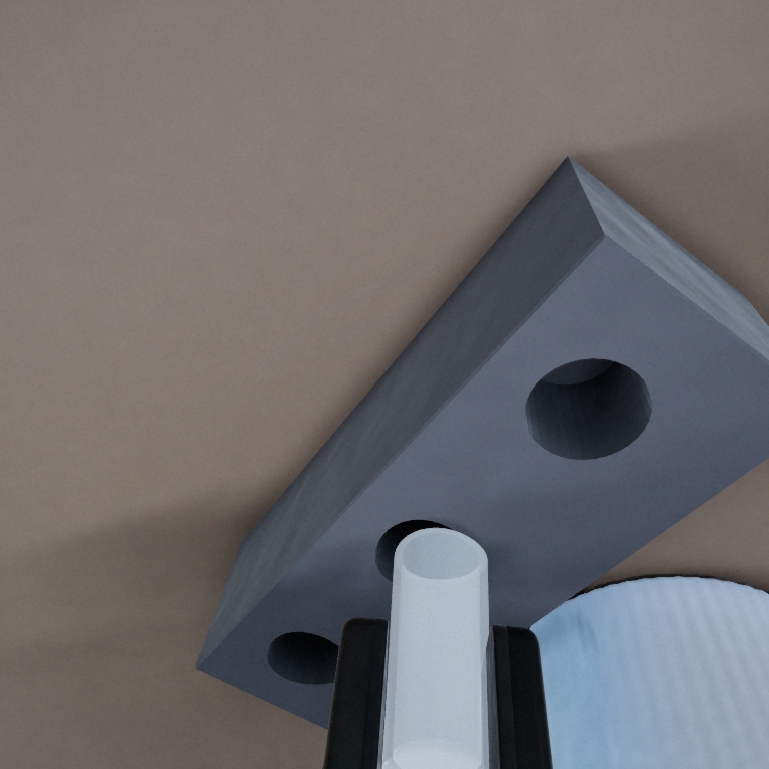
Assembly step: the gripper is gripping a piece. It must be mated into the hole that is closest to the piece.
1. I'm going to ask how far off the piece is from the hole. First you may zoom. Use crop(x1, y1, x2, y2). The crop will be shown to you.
crop(170, 299, 640, 769)
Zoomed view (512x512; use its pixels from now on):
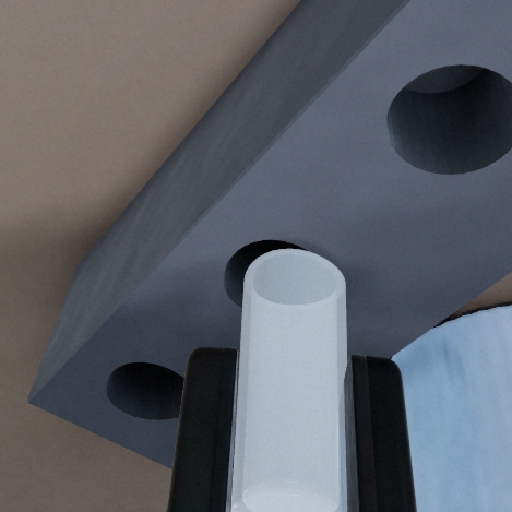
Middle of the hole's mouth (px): (276, 280)
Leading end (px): (293, 280)
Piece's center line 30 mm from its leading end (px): (289, 482)
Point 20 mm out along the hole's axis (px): (269, 391)
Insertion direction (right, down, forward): [0.10, -0.55, 0.83]
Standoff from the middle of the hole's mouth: 2 mm
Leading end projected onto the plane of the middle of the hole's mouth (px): (293, 271)
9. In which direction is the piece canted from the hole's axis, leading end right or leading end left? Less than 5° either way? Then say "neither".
neither
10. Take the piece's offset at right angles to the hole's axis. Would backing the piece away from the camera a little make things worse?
No
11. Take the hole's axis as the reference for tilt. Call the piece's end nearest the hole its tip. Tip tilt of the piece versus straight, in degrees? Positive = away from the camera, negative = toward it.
-7°
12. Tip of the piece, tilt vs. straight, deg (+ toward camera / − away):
7°
